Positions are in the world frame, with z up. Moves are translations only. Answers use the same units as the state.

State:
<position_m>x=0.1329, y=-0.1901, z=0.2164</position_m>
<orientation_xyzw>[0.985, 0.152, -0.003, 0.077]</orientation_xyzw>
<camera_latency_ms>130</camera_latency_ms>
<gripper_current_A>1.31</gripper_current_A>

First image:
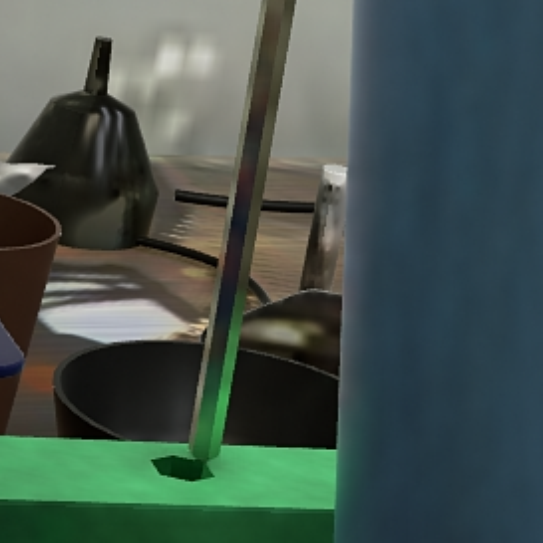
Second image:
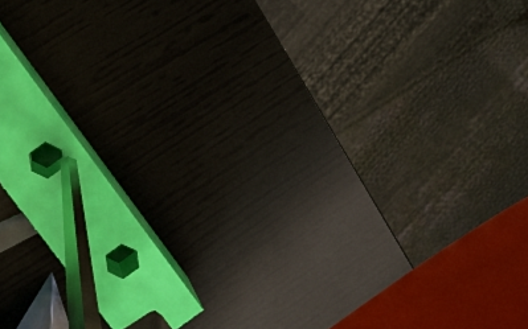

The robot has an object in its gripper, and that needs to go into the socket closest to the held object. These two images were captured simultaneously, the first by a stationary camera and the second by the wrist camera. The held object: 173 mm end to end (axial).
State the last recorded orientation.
[0.985, 0.152, -0.003, 0.077]

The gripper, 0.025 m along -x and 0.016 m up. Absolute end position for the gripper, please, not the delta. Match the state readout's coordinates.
x=0.1079, y=-0.1901, z=0.2324
